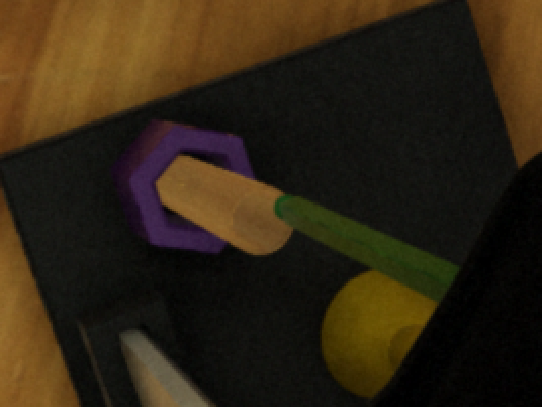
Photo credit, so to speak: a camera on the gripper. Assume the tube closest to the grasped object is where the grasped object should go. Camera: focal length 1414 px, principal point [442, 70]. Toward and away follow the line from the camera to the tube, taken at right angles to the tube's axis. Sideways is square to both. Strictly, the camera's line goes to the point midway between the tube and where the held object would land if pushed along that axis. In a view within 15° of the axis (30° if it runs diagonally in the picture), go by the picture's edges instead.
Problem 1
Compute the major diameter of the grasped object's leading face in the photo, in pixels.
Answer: 24 px
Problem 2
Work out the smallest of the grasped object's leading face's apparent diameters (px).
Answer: 23 px
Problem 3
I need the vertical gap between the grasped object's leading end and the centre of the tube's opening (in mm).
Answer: 3.6 mm
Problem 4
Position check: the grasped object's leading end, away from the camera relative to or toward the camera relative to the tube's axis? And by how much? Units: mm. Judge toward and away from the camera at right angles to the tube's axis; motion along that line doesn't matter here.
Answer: Away, 1.6 mm
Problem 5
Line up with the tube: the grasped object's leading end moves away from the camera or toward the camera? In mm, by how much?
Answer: Toward, 1.6 mm
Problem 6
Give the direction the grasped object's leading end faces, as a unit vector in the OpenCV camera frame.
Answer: [-0.37, -0.04, 0.93]
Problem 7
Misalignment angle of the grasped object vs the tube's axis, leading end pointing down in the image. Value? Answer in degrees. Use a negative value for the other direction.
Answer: -1
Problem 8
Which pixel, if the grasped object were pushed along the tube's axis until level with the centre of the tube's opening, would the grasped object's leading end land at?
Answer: [277, 203]
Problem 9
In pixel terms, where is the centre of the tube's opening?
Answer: [261, 220]
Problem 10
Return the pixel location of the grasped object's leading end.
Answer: [283, 205]
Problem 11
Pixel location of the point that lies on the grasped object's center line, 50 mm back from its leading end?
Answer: [373, 249]
